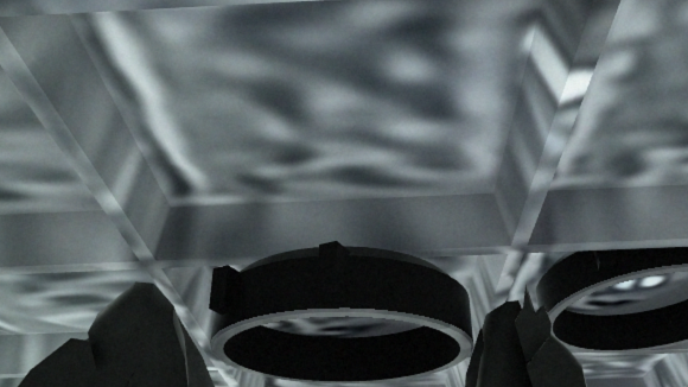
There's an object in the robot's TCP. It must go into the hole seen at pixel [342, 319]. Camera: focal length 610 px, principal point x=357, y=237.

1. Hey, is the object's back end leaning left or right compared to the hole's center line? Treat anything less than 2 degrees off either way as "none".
none
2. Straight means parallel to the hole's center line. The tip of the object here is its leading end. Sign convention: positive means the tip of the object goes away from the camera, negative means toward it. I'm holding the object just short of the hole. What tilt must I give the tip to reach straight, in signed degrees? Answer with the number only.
5
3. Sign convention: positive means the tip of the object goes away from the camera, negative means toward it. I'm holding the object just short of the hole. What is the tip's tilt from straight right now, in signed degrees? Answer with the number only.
-5
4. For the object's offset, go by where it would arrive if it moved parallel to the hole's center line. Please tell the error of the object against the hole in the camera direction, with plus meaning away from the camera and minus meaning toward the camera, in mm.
-24.3 mm
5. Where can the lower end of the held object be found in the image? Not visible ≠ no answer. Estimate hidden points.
x=342, y=292
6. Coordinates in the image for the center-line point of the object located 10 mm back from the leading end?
x=342, y=343
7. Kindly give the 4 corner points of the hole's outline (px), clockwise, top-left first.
x=160, y=267, x=508, y=253, x=473, y=356, x=226, y=365
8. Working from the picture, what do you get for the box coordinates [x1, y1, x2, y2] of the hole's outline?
[160, 253, 508, 365]
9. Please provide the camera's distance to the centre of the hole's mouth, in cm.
14.1 cm
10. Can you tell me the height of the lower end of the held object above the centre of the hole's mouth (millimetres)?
5.1 mm
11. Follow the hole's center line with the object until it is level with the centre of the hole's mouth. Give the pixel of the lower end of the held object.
x=342, y=268
